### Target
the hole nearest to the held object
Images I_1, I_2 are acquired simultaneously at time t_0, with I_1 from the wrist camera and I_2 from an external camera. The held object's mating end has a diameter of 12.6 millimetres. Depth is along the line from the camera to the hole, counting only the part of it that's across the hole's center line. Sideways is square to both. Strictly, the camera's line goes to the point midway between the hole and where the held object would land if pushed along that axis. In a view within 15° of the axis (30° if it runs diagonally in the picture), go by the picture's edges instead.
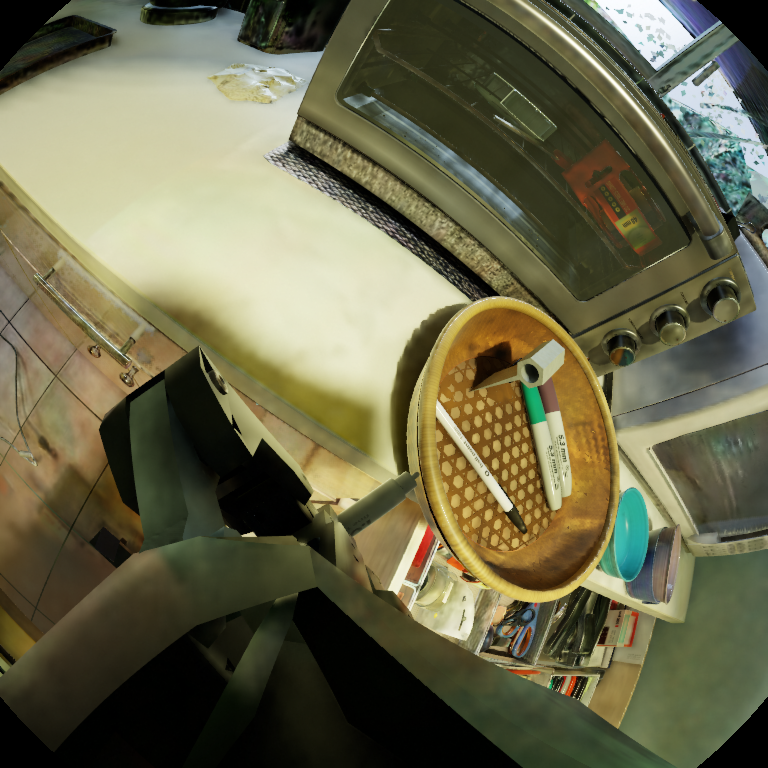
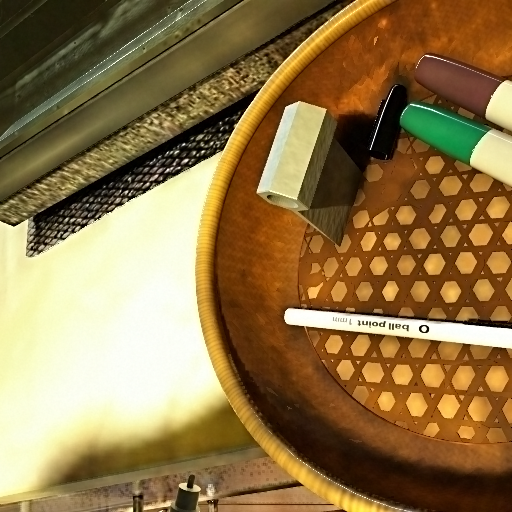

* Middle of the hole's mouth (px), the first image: (529, 373)
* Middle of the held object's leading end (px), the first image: (419, 472)
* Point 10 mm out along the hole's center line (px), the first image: (523, 379)
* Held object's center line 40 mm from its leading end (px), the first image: (350, 521)
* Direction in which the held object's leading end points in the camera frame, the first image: [0.79, -0.45, 0.41]
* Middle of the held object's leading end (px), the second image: (192, 474)
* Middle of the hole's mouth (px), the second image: (282, 201)
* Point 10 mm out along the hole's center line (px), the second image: (275, 222)
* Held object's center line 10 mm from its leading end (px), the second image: (187, 498)
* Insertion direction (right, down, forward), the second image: [0.32, -0.94, 0.14]
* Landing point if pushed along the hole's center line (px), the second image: (284, 199)
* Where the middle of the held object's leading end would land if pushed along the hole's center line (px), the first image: (534, 375)
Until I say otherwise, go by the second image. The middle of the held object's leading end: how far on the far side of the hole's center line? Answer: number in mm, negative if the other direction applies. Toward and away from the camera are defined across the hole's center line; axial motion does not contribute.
-3.9
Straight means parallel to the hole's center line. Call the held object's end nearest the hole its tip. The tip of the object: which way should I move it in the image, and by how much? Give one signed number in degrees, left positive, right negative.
-6°
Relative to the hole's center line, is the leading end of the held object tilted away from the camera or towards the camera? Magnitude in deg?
Towards, 6°
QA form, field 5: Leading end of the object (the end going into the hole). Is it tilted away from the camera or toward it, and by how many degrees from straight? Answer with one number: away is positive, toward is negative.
-6°
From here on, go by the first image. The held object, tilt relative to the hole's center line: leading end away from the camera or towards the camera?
Towards
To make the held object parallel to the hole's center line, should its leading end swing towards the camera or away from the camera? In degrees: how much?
Away, 8°
